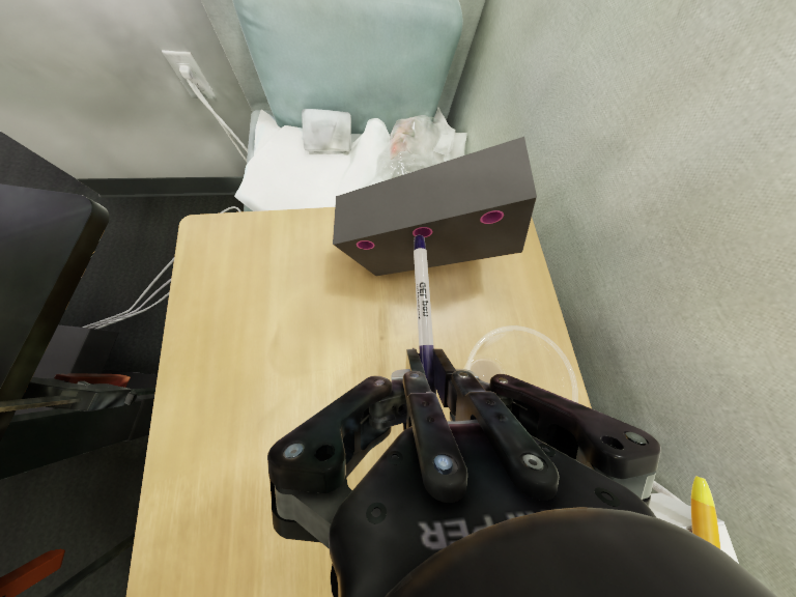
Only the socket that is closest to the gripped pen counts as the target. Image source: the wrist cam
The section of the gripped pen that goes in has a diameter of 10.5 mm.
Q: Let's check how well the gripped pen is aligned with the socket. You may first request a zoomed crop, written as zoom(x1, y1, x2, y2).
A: zoom(370, 200, 480, 310)
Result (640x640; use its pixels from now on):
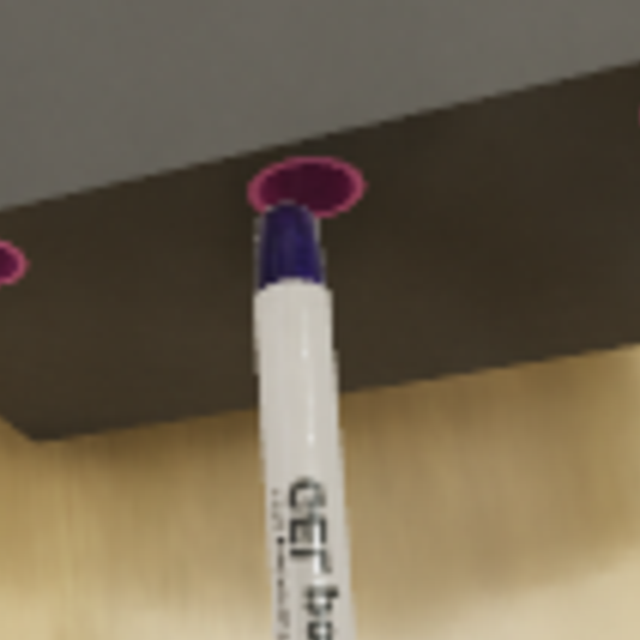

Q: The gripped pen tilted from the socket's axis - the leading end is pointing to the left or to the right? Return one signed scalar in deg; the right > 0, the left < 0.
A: -1

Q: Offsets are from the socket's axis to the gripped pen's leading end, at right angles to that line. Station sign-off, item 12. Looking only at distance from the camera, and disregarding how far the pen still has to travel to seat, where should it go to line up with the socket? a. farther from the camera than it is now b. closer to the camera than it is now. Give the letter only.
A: a

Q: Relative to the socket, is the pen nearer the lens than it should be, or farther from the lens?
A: Nearer

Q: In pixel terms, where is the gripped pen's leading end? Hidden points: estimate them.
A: (286, 210)

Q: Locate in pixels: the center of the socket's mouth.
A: (306, 190)

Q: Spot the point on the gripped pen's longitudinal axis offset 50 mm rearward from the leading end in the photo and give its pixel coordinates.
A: (305, 538)

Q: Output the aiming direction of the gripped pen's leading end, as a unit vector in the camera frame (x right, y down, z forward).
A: [-0.02, -0.95, 0.30]

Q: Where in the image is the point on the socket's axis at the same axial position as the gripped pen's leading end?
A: (307, 223)

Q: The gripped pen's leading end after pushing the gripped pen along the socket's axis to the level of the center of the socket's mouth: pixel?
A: (284, 176)
